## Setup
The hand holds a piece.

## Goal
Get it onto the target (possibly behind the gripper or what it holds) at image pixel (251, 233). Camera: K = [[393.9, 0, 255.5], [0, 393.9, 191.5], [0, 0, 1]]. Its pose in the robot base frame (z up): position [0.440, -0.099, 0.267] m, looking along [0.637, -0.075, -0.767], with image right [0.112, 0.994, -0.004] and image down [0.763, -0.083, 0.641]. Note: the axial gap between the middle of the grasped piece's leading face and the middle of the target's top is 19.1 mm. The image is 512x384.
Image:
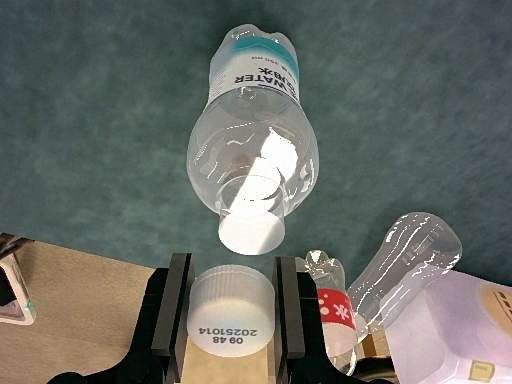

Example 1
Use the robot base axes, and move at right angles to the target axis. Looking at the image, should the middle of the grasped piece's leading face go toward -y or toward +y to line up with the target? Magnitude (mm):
+y, 8 mm
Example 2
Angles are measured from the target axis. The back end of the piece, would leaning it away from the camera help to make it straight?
Yes
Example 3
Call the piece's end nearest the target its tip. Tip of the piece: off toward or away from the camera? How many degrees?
Away, 9°
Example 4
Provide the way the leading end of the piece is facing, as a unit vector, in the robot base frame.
[0.16, -0.03, -0.99]
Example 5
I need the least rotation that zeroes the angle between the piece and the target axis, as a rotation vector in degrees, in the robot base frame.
[2, 9, 0]
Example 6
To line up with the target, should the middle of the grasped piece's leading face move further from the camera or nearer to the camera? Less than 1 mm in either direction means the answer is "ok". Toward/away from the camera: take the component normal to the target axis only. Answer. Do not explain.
Nearer
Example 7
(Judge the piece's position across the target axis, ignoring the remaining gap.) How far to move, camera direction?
13 mm toward the camera.
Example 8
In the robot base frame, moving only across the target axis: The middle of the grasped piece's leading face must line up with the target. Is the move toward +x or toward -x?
-x
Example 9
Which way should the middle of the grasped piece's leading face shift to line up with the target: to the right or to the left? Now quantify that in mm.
Right, 6 mm
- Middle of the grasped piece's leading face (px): (232, 296)
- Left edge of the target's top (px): (218, 231)
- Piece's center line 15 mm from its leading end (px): (230, 330)
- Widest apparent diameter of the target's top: 66 px
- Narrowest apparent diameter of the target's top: 46 px
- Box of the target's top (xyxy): [218, 208, 284, 255]
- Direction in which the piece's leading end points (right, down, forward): [-0.01, -0.51, 0.86]
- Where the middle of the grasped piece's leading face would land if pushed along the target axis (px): (235, 255)
